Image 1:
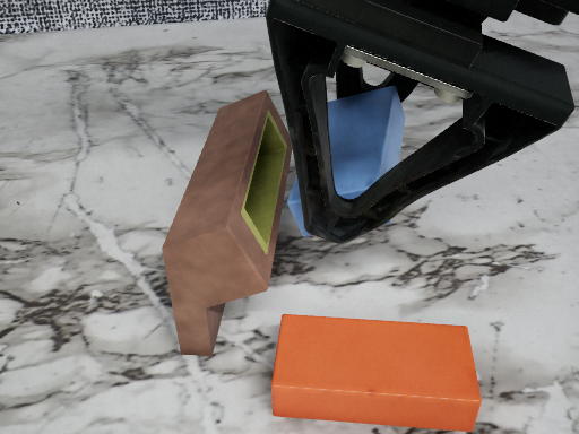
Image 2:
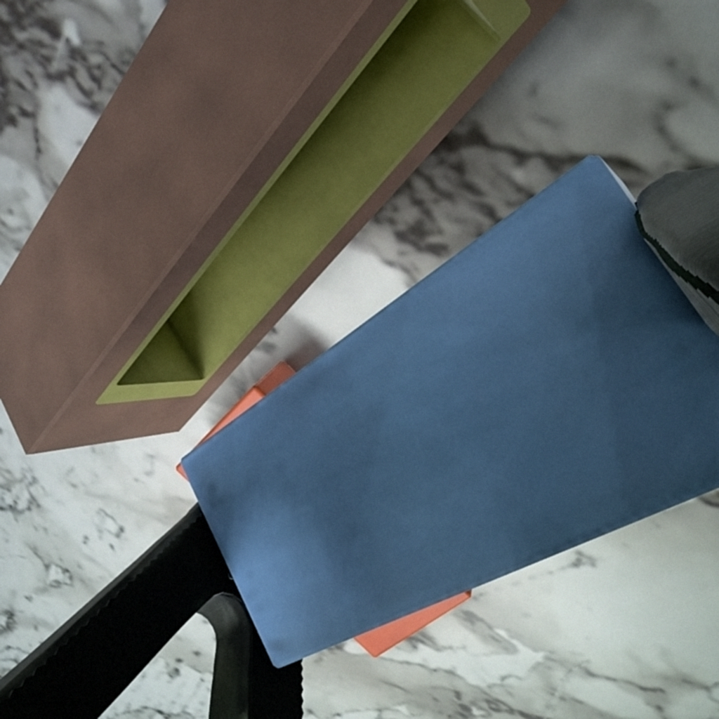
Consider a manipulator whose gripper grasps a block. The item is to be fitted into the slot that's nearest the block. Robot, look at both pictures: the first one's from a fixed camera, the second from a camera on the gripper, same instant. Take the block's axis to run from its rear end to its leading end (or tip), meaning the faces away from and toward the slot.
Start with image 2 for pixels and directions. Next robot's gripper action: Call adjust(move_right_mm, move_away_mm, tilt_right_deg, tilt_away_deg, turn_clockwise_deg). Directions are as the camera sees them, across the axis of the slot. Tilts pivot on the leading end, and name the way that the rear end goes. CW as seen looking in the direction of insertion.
adjust(-0.2, -2.0, 7, -7, 1)
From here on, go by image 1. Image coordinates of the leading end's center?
(313, 164)
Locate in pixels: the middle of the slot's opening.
(267, 174)
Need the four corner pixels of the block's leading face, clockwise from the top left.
(321, 102), (334, 134), (302, 238), (285, 203)
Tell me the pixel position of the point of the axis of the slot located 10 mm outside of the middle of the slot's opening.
(293, 165)
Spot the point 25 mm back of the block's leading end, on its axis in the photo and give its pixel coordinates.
(383, 150)
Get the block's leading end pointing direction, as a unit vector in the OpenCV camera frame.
[-0.90, 0.15, 0.41]
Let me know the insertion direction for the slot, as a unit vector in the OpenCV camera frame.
[-0.90, 0.29, 0.32]
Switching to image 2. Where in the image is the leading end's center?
(373, 335)
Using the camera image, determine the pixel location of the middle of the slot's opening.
(292, 226)
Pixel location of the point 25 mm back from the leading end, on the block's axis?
(483, 533)
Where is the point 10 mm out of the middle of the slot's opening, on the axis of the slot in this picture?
(336, 287)
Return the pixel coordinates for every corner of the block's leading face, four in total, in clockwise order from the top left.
(176, 460), (594, 148), (620, 178), (250, 439)
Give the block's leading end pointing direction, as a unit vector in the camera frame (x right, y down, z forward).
[-0.47, -0.86, 0.20]
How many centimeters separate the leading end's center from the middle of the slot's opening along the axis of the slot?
1.7 cm
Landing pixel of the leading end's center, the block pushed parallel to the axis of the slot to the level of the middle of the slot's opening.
(298, 233)
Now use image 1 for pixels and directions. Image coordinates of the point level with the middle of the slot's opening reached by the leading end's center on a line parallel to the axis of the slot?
(269, 179)
